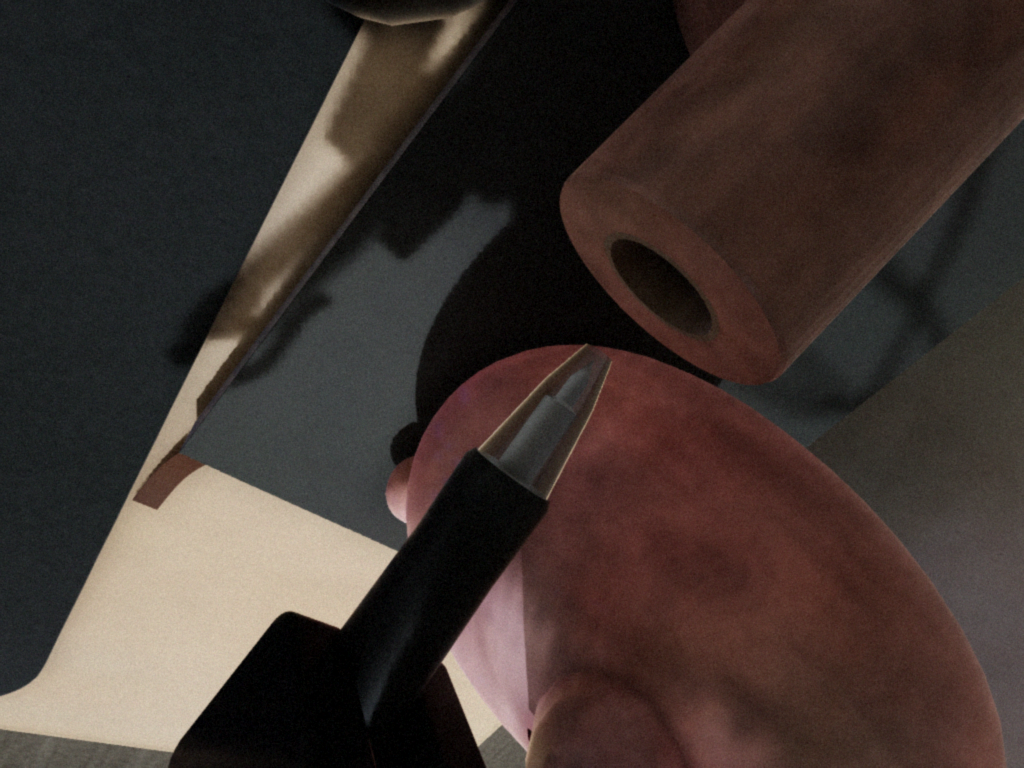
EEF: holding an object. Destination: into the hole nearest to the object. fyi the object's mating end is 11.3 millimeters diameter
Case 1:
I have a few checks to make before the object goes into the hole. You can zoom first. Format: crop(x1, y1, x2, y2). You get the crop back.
crop(220, 80, 830, 690)
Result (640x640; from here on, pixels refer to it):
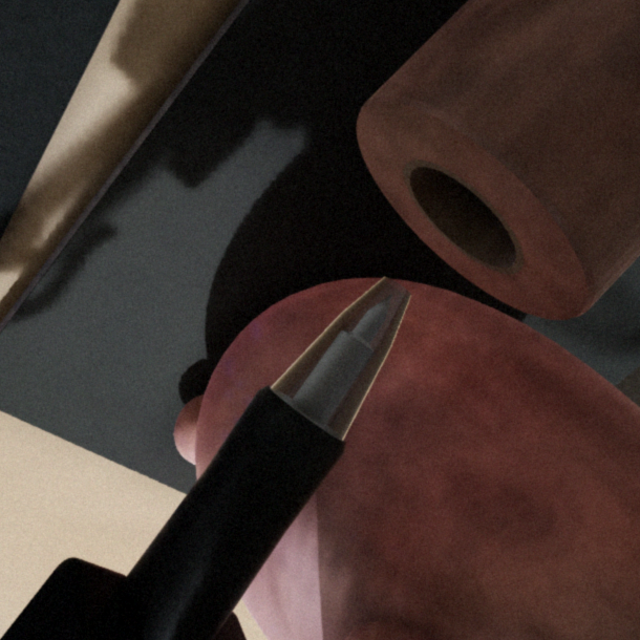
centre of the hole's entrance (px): (460, 218)
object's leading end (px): (397, 286)
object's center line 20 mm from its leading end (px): (290, 436)
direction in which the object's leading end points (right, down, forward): [0.58, -0.81, 0.05]

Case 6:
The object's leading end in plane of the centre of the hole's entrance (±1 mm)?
no
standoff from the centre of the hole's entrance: 11.0 mm
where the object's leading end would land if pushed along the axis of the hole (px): (466, 216)
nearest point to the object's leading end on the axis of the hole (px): (393, 287)
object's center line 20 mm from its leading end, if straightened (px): (268, 418)

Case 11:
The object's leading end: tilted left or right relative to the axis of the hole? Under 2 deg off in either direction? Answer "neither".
left

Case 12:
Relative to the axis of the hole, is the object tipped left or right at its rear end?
right

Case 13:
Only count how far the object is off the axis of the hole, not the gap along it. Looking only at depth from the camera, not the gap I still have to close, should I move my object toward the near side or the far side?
Toward the far side.

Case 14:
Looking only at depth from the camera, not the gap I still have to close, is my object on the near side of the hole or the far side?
It's on the near side.
